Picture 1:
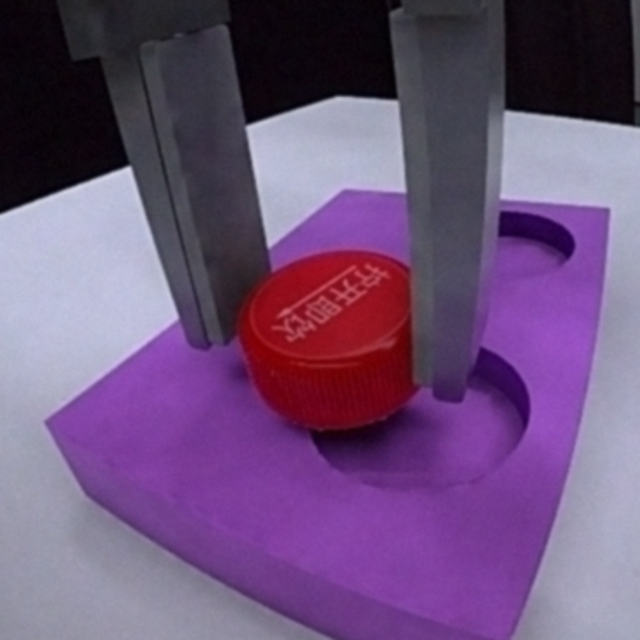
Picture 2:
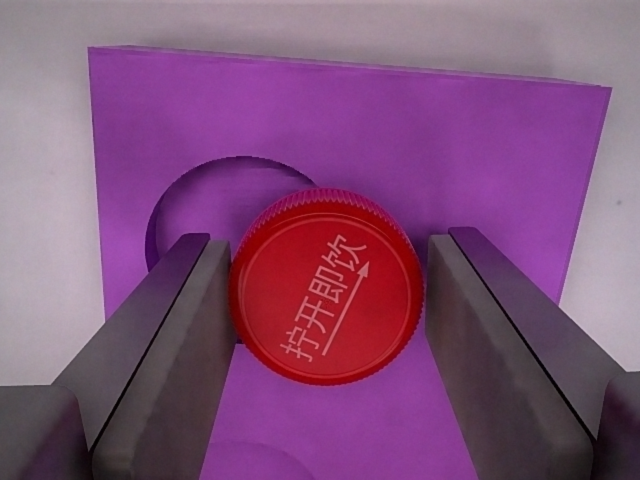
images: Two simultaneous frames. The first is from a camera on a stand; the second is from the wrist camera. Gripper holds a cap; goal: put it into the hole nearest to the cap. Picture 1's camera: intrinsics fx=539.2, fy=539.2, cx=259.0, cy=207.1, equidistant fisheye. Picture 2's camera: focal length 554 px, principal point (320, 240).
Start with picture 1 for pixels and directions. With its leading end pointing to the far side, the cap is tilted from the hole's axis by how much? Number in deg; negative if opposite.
6

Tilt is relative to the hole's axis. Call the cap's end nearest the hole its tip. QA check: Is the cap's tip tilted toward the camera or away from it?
The tip is tilted 6° away from the camera.

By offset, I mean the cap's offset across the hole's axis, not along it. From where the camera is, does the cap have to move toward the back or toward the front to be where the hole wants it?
front

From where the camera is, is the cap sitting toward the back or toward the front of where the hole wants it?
back

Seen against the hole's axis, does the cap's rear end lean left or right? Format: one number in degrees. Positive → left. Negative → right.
1
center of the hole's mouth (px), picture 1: (418, 403)
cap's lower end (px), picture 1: (342, 359)
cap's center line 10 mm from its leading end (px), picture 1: (333, 312)
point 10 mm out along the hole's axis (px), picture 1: (417, 353)
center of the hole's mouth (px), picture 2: (247, 256)
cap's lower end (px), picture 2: (324, 275)
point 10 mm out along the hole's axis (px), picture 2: (241, 279)
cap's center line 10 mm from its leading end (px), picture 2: (325, 294)
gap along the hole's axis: 5 mm
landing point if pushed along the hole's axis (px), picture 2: (323, 263)
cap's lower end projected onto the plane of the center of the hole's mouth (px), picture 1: (345, 382)

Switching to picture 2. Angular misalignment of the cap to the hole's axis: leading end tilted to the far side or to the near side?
far side

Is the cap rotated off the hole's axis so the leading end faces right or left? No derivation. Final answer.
right
